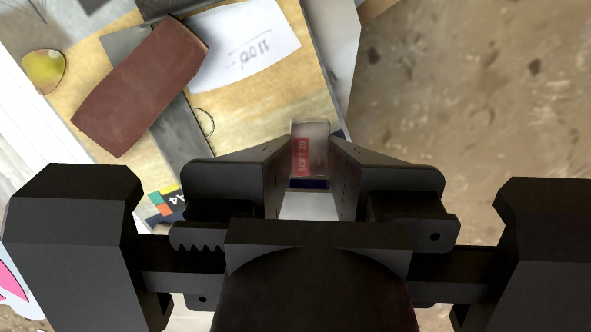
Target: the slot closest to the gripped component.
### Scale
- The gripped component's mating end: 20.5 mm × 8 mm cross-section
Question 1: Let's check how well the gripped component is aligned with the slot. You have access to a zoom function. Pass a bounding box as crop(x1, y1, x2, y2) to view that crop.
crop(260, 120, 390, 250)
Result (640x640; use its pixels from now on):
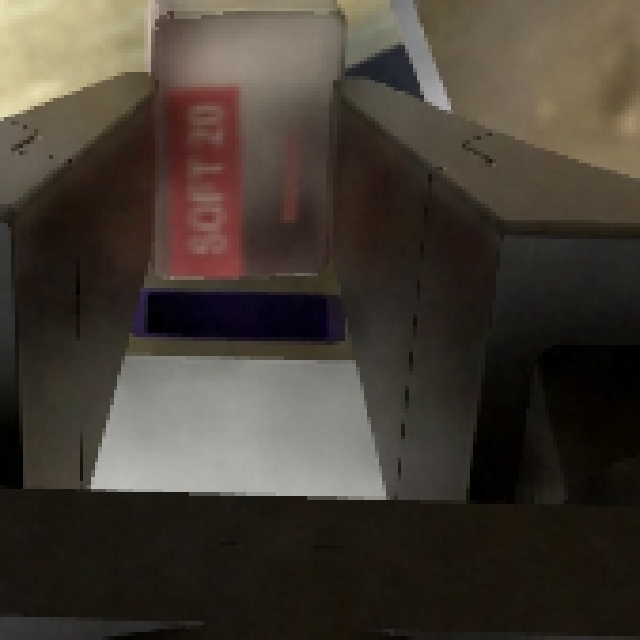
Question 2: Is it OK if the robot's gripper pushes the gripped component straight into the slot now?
Not yet. Swing the gripped component's back end 5 deg toward the viewer, pivoting on its leading end. Twist it 7 deg clockwise, as seen from its back end. Then guide it straight in.
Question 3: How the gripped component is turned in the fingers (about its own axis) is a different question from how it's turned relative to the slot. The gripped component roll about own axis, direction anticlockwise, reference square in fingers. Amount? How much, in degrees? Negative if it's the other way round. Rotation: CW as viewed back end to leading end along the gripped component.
7
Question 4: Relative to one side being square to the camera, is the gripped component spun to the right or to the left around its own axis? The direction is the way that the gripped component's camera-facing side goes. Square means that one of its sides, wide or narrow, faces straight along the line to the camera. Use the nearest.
Right
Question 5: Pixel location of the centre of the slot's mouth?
(237, 315)
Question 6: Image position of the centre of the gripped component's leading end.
(237, 265)
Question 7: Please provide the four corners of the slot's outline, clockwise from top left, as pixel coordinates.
(146, 291), (327, 296), (331, 339), (143, 334)
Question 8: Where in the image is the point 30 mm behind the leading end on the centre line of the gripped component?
(246, 14)
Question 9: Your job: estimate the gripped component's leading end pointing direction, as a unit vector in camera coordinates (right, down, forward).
[-0.02, 0.90, 0.44]
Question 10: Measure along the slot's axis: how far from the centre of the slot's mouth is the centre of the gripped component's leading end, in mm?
6.9 mm
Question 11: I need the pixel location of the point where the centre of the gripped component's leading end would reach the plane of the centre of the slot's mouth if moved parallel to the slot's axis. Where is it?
(235, 315)
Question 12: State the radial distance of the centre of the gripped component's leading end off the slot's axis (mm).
0.2 mm
